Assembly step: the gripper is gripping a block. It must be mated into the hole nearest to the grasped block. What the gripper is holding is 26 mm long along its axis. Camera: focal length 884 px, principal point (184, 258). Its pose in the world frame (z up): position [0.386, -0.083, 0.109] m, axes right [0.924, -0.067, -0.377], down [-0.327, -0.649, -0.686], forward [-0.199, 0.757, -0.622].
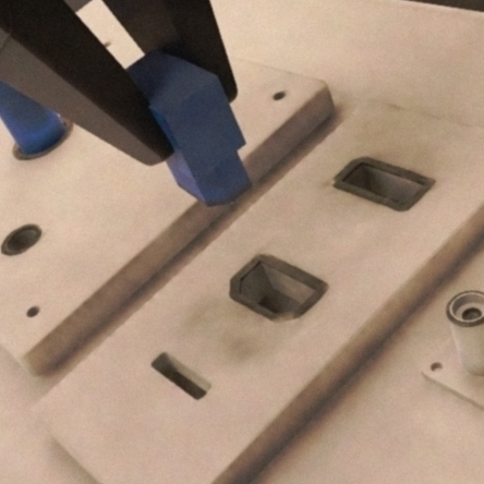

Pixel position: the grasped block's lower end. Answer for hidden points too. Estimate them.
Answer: (210, 183)
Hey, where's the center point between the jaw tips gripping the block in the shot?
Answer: (195, 130)
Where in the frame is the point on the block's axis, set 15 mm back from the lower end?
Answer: (182, 124)
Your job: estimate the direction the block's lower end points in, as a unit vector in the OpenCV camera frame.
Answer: [0.37, 0.67, 0.64]
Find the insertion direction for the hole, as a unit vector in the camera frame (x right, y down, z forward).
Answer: [0.38, 0.69, 0.62]
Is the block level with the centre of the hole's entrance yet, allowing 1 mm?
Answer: No
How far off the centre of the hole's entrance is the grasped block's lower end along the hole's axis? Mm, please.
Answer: 31 mm
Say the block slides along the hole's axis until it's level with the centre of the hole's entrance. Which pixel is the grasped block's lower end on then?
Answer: (261, 288)
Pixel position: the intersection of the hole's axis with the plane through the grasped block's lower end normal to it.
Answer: (222, 182)
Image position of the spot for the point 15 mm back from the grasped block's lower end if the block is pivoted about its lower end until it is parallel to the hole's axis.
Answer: (181, 123)
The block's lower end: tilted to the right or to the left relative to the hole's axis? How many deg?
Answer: 0 deg
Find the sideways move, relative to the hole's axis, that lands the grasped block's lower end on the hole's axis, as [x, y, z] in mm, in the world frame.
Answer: [2.4, -1.2, 0.0]
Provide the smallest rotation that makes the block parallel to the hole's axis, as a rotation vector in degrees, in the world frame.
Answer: [-1, -1, 0]
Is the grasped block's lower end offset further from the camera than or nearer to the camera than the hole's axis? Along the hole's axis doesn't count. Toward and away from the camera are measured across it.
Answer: Further
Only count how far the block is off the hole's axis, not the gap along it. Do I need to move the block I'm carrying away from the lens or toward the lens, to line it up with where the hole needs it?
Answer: I need to move it toward the lens.
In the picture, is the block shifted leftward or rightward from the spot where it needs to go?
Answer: It's shifted leftward.
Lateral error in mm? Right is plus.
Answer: -2 mm
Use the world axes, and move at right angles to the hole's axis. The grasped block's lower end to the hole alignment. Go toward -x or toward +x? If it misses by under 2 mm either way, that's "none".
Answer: +x
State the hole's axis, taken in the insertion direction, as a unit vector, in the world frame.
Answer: [0.00, 0.00, -1.00]
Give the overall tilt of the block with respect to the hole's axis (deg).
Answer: 1
